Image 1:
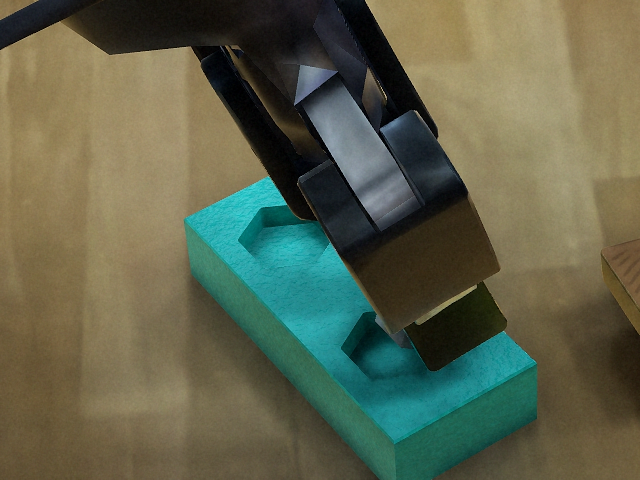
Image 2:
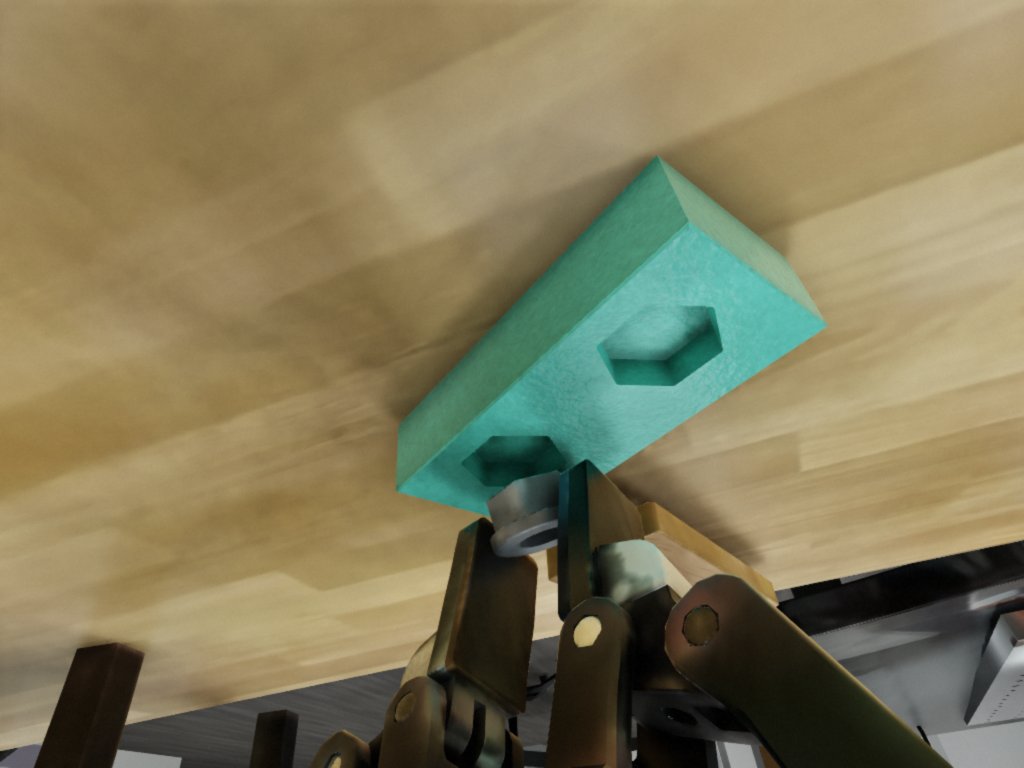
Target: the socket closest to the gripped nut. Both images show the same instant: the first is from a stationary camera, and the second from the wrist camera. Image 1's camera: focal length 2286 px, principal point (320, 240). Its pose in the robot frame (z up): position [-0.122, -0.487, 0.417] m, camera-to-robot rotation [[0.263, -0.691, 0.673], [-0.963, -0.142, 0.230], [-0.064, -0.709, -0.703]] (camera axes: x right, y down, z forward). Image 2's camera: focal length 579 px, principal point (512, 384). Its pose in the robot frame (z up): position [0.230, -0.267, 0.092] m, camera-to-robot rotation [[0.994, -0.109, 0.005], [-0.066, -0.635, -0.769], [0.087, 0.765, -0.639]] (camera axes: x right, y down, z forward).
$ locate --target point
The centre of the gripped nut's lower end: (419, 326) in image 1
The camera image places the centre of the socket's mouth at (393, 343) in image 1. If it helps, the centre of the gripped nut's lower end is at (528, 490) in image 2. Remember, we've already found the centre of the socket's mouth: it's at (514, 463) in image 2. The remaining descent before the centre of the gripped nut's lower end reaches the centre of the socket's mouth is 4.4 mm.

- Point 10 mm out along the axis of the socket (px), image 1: (391, 313)
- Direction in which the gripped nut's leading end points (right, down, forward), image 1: [-0.17, 0.80, 0.58]
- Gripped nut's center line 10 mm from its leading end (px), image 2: (542, 530)
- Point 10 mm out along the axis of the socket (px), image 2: (518, 501)
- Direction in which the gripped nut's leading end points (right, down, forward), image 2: [-0.30, -0.83, 0.48]
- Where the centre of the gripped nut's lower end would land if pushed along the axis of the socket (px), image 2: (526, 474)
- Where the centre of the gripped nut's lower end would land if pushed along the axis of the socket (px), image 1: (419, 339)

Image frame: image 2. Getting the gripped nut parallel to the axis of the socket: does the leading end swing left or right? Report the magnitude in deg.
12° right

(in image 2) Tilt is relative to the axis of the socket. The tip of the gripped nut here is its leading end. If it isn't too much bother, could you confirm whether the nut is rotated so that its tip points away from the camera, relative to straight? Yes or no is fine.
No

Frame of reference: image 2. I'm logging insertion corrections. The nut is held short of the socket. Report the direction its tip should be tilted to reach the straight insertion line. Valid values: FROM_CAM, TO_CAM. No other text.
FROM_CAM

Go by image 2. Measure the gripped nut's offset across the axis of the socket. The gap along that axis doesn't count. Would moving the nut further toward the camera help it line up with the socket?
Yes

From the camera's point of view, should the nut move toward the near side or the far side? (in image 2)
Toward the near side.
